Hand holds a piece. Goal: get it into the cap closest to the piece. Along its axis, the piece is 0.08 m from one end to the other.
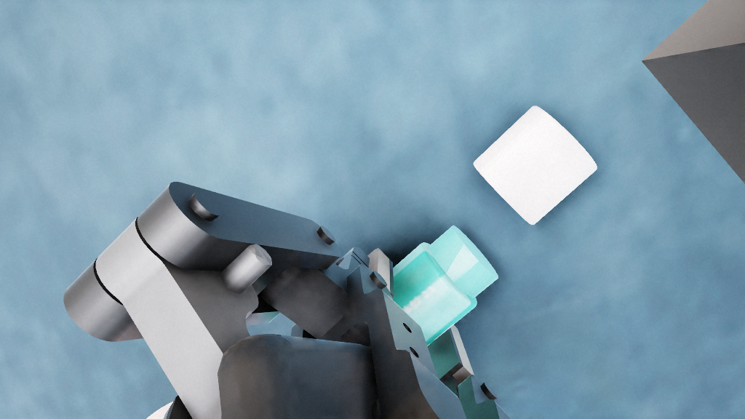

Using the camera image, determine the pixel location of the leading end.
(475, 250)
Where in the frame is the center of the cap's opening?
(501, 194)
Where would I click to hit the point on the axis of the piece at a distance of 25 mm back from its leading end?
(415, 302)
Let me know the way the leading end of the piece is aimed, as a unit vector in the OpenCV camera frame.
[0.72, -0.66, -0.21]
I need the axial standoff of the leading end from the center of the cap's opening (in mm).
17.5 mm
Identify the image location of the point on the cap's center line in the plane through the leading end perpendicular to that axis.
(459, 233)
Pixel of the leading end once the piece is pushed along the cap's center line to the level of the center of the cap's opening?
(519, 212)
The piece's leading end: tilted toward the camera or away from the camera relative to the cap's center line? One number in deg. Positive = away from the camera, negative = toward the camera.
1.5
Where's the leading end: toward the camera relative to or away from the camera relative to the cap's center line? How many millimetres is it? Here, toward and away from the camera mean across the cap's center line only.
Unclear from this view: probably between 13.0 mm toward and 12.0 mm away. I'd look again from closer, or from another side.
